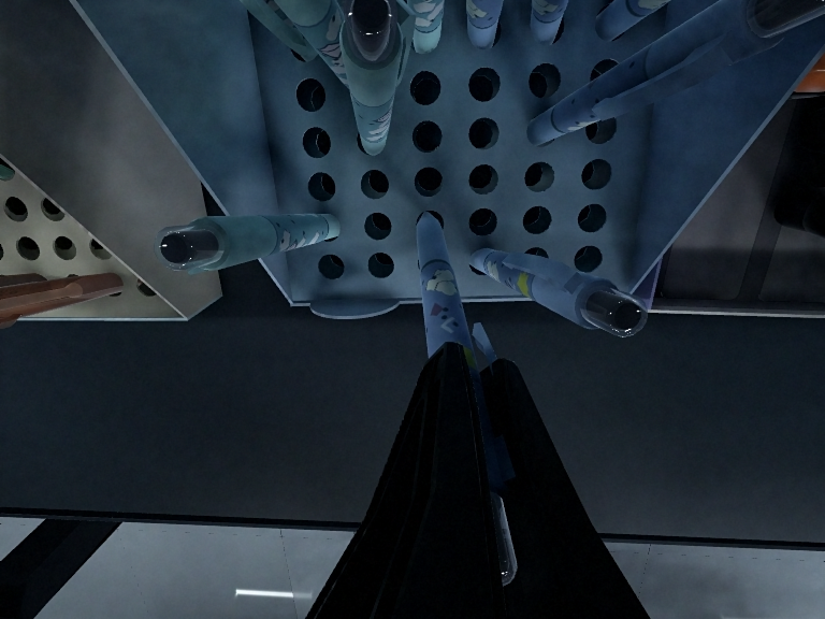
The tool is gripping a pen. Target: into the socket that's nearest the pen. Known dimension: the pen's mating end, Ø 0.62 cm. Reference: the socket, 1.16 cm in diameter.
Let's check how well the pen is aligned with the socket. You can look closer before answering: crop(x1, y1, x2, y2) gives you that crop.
crop(380, 170, 490, 280)
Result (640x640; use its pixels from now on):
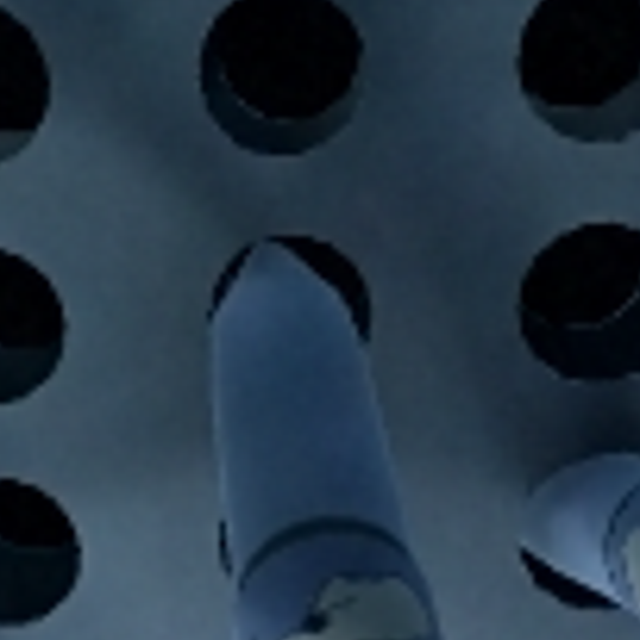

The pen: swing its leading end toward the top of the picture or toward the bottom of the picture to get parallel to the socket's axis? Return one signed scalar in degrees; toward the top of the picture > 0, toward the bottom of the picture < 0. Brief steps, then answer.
Leading end at x=267, y=254
50 mm back along its center line: x=331, y=600
If it were straight, that would be at x=218, y=402
The difference has a component of 202.9 px toward the bottom of the picture
At about 18.04 px/mm, that's 202.9 / 18.04 = 11.2 mm
Its back end leans asin(11.2 / 50) = 13° that way, so its leading end points toward the top of the picture
So: -13

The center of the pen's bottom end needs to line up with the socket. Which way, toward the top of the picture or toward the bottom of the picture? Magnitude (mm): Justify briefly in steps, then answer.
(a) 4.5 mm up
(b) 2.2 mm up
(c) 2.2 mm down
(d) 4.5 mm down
Leading end at x=267, y=254, socket at x=290, y=316
Gap along the axis ≈ 0.8 mm
Pushed straight in, it lands at x=267, y=253
Its miss has a component of 63.4 px toward the top of the picture
Scale that way ≈ 13.95 px/mm
Offset = 63.4 / 13.95 = 4.5 mm
So: d

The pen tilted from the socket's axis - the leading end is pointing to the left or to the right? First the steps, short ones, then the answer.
Leading end at x=267, y=254
50 mm back along its center line: x=331, y=600
If it were straight, that would be at x=218, y=402
The difference has a component of 113.8 px to the right
At about 18.66 px/mm, that's 113.8 / 18.66 = 6.1 mm
Its back end leans asin(6.1 / 50) = 7° that way, so its leading end points to the left
So: left

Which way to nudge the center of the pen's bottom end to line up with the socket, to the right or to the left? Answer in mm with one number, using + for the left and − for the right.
-1.7
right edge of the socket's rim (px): x=372, y=318
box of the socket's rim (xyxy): [208, 235, 371, 396]
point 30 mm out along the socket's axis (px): x=268, y=404
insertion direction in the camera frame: [0.08, -0.36, 0.93]
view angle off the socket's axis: 10°
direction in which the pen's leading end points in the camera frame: [-0.04, -0.56, 0.83]
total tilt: 15°
